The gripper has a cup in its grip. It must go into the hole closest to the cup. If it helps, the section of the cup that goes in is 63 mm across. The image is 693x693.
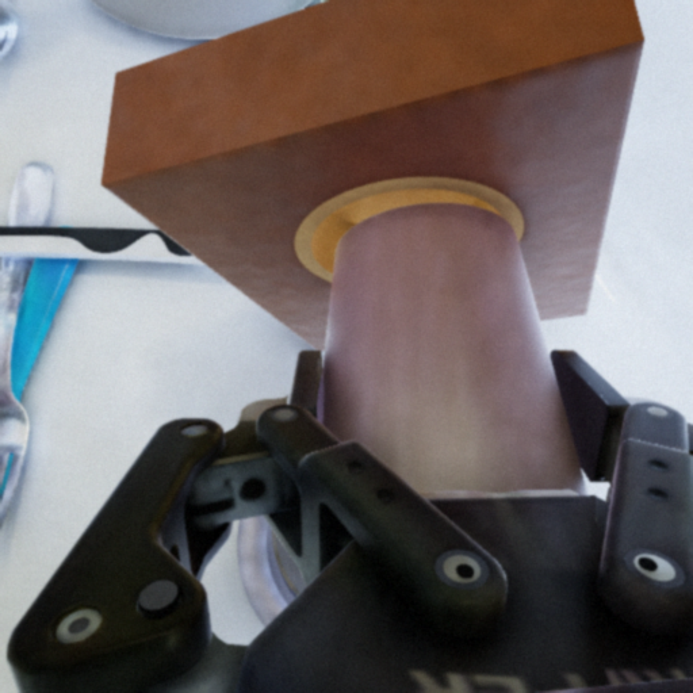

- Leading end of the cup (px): [423, 245]
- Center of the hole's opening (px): [407, 245]
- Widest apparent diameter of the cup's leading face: 178 px
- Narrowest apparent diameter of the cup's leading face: 79 px
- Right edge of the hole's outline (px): [506, 235]
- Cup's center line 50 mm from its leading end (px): [434, 399]
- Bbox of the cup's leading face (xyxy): [336, 198, 513, 279]
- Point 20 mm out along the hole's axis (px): [411, 301]
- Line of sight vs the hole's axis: 61°
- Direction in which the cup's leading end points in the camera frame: [-0.03, -0.96, 0.27]
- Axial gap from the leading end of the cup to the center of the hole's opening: 2.8 mm
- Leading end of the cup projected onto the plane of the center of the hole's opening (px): [422, 237]
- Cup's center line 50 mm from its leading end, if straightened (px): [436, 398]

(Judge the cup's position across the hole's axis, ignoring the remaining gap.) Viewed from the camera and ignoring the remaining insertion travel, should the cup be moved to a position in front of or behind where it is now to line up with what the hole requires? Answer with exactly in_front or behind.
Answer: behind

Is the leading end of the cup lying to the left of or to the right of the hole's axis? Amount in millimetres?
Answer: Right, 5.3 mm

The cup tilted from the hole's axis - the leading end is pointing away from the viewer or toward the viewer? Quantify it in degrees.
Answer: Toward, 3°

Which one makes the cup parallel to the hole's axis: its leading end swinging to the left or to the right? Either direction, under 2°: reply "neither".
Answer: neither
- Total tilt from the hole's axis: 3°
